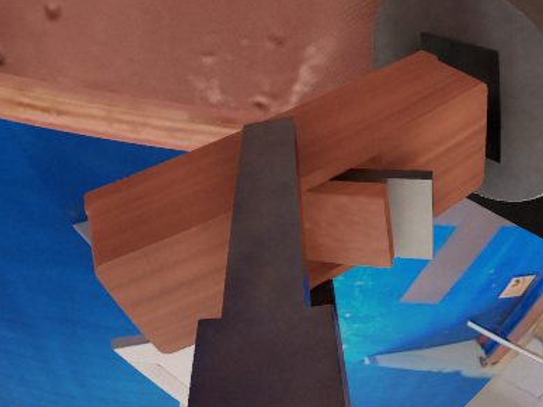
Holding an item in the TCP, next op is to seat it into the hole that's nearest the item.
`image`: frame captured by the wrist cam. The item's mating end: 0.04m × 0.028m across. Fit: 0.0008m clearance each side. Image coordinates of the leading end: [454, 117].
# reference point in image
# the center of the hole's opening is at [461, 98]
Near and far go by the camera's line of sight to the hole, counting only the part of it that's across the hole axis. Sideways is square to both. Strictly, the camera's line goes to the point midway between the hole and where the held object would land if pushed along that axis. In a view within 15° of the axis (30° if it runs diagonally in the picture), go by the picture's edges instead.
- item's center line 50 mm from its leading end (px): [317, 192]
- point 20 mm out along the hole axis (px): [421, 131]
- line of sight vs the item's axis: 57 deg
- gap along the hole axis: 4.9 mm
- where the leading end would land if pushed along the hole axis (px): [463, 110]

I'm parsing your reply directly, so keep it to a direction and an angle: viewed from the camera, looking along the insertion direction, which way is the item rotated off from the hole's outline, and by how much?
clockwise 2°

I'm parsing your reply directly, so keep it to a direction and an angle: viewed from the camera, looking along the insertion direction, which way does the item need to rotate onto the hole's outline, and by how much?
counterclockwise 2°

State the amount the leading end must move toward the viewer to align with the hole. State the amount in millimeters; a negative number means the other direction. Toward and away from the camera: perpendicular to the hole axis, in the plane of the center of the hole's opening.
+3.1

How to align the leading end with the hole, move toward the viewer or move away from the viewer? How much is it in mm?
toward, 3.1 mm

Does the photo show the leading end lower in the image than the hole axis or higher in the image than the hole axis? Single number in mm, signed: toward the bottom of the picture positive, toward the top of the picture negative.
+3.2

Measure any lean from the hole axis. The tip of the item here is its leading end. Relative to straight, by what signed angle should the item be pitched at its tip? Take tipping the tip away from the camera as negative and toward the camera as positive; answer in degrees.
-4°

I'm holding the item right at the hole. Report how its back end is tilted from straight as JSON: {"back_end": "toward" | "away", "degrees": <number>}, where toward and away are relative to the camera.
{"back_end": "away", "degrees": 4}

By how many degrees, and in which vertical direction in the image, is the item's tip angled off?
8° down

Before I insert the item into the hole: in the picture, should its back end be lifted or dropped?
Dropped
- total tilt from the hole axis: 9 deg
